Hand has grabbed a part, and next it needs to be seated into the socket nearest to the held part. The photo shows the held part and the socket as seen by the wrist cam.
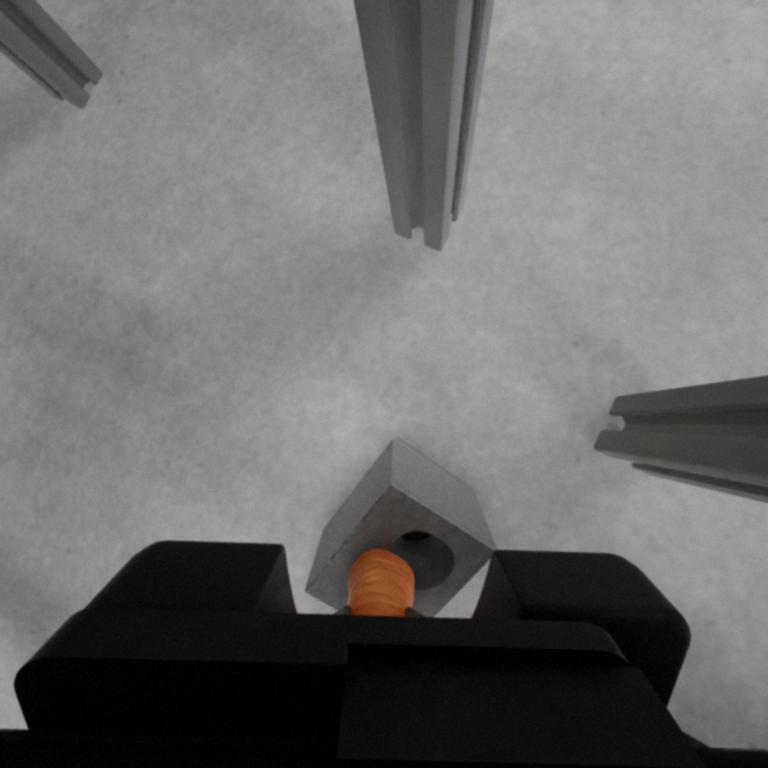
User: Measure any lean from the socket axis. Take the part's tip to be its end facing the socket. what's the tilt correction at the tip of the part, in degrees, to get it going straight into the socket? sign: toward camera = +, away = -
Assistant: +5°

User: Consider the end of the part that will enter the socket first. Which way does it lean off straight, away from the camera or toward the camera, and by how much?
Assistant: Away from the camera, 5°

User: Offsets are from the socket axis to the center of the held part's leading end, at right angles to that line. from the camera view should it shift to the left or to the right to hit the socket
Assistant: to the right

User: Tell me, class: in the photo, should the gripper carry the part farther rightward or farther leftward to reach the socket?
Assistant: It should carry it farther rightward.

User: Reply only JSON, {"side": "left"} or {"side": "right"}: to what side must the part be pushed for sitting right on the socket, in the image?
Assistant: {"side": "right"}

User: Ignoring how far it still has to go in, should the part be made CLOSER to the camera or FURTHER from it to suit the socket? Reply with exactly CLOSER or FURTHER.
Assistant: CLOSER

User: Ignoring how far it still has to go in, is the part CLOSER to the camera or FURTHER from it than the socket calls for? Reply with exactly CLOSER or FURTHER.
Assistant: FURTHER

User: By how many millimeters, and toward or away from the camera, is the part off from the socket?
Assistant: 8.3 mm away from the camera.
